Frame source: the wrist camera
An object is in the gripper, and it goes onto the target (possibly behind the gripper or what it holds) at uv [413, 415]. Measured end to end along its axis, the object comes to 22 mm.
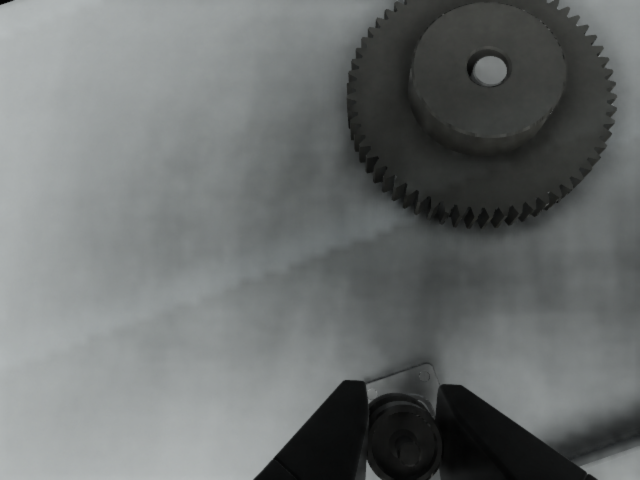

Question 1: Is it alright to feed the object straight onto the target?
No. Swing the object's back end 3° left and 5° up in the image, pivoting on its leading end. Shift the object 0.0037 m right and 0.0030 m up in the image. Then guide it straight on.
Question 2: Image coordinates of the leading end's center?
(395, 431)
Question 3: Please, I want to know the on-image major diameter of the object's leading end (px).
79
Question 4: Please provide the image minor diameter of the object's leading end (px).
75
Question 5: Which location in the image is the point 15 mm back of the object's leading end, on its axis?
(404, 446)
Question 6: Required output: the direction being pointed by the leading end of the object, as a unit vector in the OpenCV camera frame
[0.03, 0.16, 0.99]
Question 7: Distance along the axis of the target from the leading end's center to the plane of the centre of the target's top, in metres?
Unclear when looking along the axis: roughly 0.0000 to 0.0090 m. A look from the side would settle it.
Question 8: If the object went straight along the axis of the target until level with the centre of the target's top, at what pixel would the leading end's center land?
(395, 431)
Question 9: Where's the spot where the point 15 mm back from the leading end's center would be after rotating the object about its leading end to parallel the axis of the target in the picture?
(400, 437)
